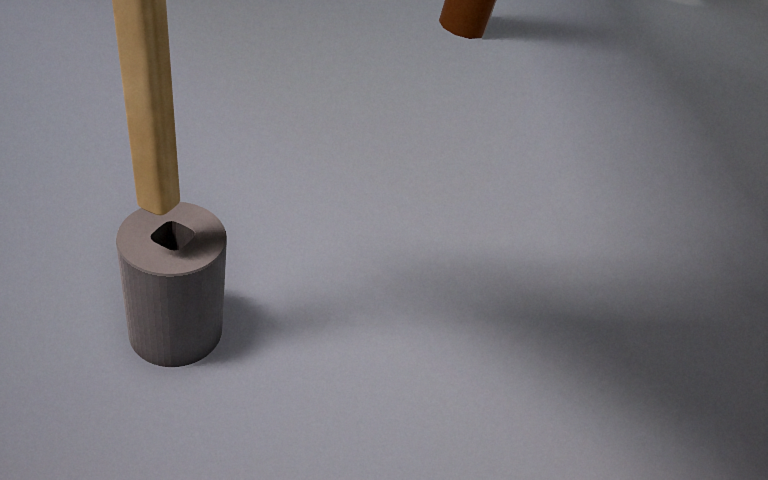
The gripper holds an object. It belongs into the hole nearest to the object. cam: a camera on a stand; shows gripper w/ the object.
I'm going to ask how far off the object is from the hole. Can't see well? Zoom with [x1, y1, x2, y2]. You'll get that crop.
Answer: [40, 120, 260, 340]
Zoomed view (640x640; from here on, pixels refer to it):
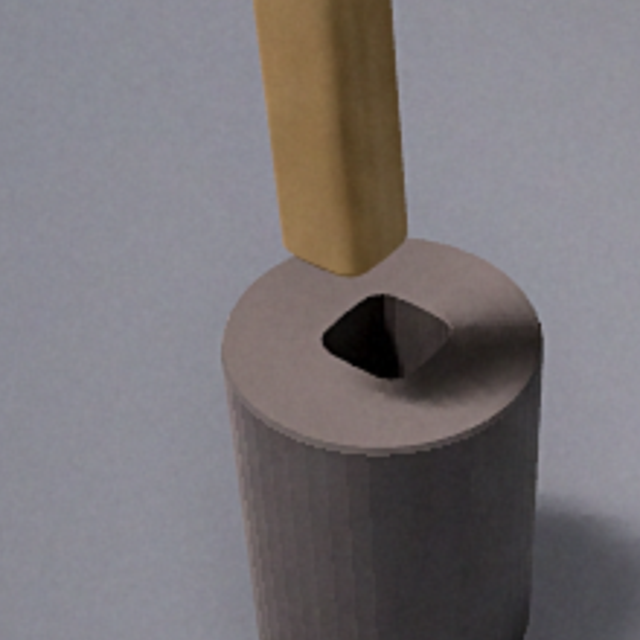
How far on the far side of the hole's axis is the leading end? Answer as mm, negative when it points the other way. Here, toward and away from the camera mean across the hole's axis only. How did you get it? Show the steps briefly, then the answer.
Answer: Leading end at (347, 248), hole at (386, 335)
Gap along the axis ≈ 12.3 mm
Pushed straight in, it lands at (354, 369)
Its miss has a component of 31.8 px towards the camera
Scale that way ≈ 9.28 px/mm
Offset = 31.8 / 9.28 = 3.4 mm
Final answer: -3.4
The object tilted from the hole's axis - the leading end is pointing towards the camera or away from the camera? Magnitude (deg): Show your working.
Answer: If it were straight, the object would be seen about 48° from end-on
It's seen about 53° from end-on
Its top leans 53 - 48 = 5° away from the camera, so its leading end points towards the camera
Final answer: towards, 5°
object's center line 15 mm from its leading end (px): (329, 65)
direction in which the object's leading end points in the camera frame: [-0.16, 0.76, 0.63]
